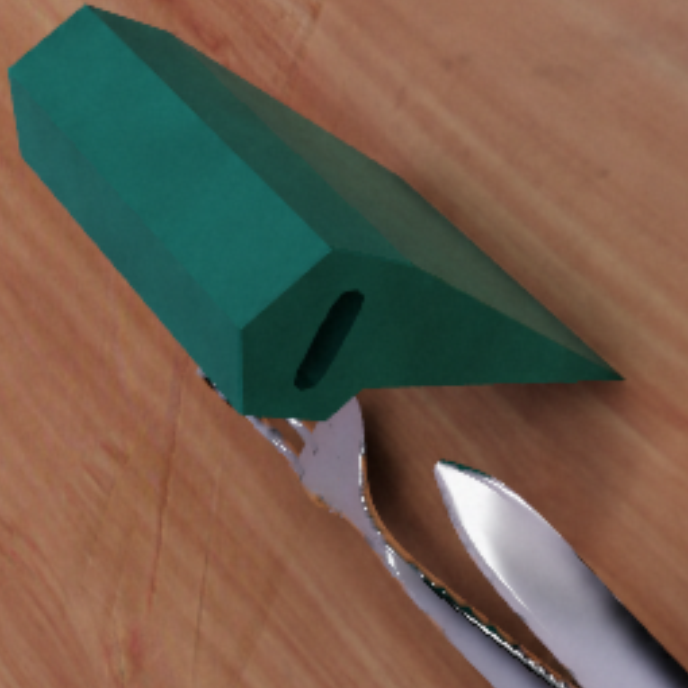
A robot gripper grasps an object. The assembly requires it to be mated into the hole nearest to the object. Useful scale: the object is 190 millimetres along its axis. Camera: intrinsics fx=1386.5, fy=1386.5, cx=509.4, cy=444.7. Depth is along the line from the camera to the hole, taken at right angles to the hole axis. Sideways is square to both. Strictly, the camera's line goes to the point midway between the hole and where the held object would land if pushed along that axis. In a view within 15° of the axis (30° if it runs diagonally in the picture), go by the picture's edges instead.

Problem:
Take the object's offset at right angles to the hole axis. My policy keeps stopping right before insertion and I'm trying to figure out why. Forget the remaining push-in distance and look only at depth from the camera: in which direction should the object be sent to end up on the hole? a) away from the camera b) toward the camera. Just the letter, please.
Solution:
b
